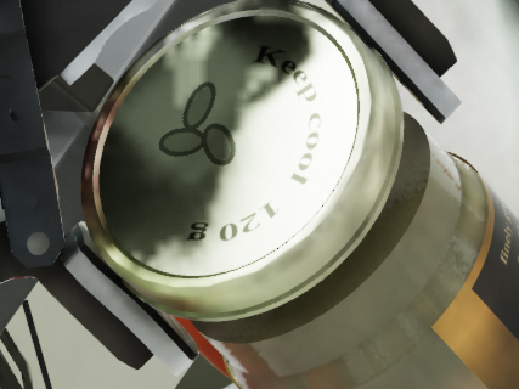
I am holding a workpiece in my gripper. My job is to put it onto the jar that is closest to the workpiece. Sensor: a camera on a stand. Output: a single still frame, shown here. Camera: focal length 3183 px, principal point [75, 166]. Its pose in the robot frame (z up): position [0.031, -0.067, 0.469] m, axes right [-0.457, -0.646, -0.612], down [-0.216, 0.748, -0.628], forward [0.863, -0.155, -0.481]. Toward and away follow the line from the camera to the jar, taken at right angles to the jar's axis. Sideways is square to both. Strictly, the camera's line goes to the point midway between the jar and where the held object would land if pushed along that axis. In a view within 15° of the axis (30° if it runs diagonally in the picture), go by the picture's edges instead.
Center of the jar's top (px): [303, 222]
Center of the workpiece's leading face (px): [248, 165]
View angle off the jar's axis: 58°
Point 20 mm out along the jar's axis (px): [251, 165]
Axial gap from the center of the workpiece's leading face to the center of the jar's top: 21 mm
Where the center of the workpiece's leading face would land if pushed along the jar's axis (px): [303, 224]
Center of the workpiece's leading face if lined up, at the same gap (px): [248, 163]
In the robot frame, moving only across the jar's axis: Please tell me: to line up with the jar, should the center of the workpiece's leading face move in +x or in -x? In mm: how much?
0 mm
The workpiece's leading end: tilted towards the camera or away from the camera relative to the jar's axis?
Away
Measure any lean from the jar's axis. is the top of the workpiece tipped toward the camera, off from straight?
yes
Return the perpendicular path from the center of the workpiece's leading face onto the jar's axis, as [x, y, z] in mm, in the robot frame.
[0.5, -0.6, 0.0]
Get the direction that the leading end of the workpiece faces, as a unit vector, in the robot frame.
[0.31, -0.10, -0.95]
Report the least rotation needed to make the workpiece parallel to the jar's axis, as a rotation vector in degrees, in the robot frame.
[6, 18, 0]
